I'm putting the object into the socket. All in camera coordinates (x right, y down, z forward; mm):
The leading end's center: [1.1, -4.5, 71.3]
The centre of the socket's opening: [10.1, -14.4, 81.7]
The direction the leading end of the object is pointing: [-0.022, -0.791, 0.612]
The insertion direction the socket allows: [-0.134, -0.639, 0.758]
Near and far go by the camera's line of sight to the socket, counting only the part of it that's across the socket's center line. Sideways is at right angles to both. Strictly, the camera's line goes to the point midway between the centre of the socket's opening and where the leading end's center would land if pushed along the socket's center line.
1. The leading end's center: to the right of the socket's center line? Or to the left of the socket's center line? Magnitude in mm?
10.6 mm left
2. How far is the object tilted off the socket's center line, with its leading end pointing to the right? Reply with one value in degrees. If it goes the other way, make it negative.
10
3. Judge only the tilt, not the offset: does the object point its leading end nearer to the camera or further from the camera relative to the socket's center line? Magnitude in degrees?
10° nearer
